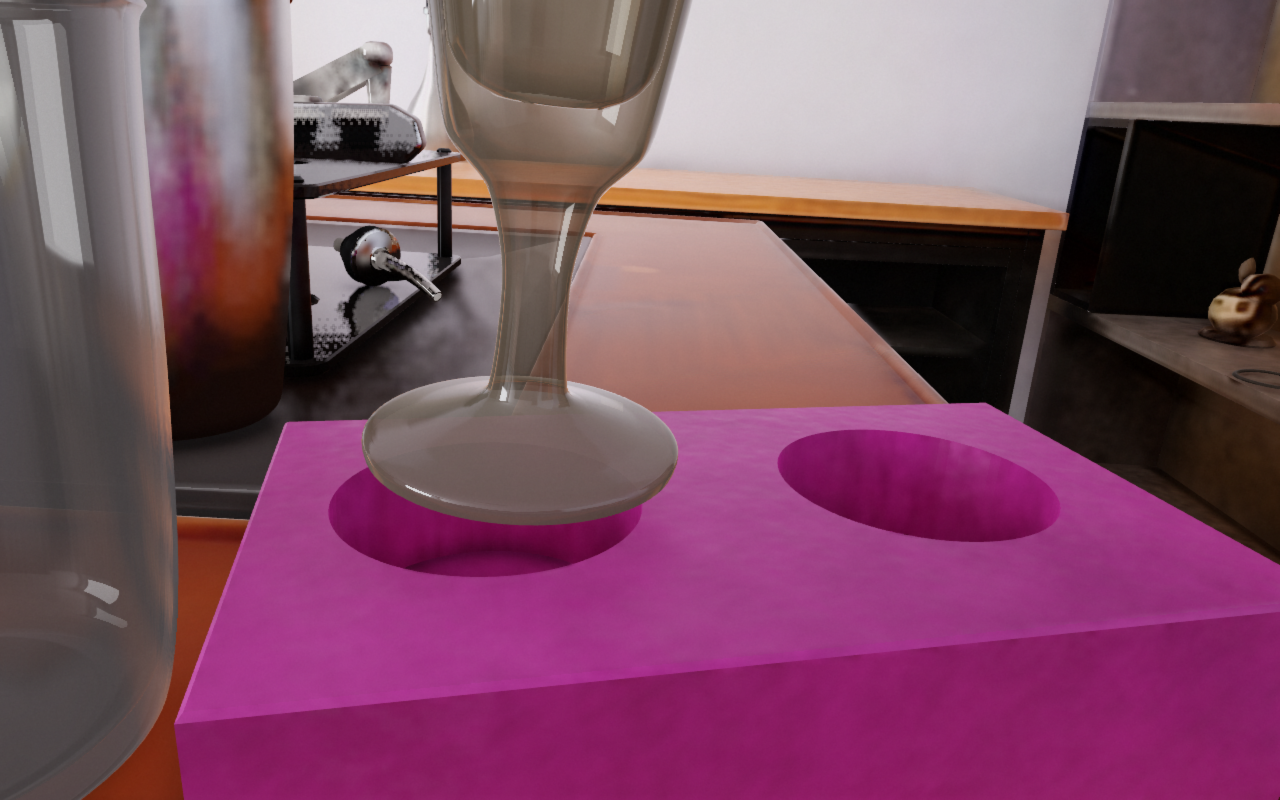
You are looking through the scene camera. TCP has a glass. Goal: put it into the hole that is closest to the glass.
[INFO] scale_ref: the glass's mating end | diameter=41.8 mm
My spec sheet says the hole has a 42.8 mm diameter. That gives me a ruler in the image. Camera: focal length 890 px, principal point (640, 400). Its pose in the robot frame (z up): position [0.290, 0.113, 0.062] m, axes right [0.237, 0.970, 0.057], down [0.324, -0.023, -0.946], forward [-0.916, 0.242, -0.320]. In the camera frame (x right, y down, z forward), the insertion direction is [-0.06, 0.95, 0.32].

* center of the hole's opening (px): (489, 498)
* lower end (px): (523, 447)
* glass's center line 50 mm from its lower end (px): (547, 52)
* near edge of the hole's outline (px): (486, 576)
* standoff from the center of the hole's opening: 9 mm
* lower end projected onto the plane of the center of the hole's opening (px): (522, 506)
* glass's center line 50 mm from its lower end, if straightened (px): (529, 51)
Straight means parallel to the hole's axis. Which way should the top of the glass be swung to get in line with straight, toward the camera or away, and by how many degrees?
Away from the camera, 4°
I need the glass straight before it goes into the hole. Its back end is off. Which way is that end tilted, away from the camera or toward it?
Toward the camera.
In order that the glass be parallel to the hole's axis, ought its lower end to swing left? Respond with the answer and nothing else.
no
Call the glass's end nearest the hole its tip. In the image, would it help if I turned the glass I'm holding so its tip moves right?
Yes
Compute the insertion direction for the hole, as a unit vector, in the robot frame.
[0.00, 0.00, -1.00]
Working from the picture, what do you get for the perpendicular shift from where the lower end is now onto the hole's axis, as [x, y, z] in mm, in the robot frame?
[-2.9, -4.2, 0.0]
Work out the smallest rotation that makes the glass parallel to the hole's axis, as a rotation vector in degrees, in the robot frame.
[2, -4, 0]
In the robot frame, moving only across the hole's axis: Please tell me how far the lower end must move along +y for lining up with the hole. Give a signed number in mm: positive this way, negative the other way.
-4
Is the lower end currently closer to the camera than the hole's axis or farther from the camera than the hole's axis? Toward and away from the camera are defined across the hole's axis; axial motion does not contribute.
closer
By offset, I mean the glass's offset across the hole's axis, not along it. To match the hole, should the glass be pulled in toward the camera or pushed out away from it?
Pushed out
